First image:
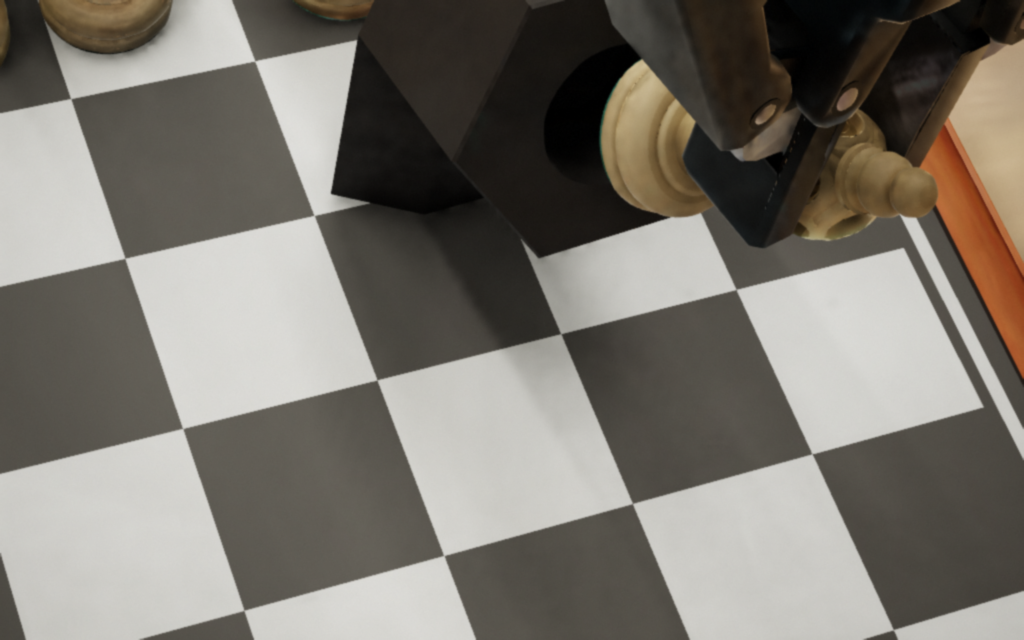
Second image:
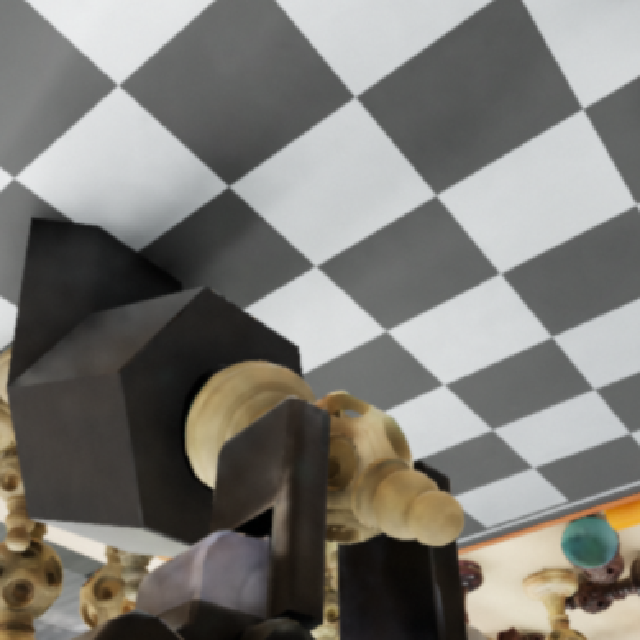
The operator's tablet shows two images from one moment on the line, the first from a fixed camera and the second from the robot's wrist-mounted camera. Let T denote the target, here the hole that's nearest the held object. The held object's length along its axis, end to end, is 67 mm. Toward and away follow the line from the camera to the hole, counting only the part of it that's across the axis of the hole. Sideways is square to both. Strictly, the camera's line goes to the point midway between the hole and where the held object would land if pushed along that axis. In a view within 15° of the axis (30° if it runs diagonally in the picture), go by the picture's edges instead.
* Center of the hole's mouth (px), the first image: [616, 114]
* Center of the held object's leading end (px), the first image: [658, 131]
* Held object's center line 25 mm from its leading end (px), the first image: [752, 154]
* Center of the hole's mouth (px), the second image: [228, 429]
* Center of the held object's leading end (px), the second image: [245, 427]
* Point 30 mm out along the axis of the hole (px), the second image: [335, 423]
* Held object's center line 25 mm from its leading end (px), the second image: [302, 452]
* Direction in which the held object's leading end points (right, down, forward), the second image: [-0.38, -0.22, 0.90]
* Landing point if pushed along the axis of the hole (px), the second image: [215, 428]
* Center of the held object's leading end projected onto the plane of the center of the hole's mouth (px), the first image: [635, 103]

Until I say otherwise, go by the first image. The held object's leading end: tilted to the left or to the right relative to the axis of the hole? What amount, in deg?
Left, 22°

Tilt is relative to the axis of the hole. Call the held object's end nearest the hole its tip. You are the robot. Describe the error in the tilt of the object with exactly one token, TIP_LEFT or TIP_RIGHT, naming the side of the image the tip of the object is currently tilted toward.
TIP_LEFT

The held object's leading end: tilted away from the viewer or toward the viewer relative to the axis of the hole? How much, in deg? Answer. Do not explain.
Away, 9°

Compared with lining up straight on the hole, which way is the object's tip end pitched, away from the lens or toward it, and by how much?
Away from the lens, 9°

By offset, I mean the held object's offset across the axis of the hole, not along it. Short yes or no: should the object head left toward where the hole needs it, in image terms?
Yes

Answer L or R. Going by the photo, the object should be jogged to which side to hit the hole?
L

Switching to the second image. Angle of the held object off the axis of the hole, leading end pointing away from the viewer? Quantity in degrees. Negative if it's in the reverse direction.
21

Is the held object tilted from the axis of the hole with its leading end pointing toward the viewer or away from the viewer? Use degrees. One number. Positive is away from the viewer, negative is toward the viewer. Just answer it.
21

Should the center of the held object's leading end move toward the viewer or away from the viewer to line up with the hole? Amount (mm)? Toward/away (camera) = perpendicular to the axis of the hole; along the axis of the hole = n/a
Away, 3.8 mm

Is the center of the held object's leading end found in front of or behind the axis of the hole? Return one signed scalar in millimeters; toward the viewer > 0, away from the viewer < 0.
3.8
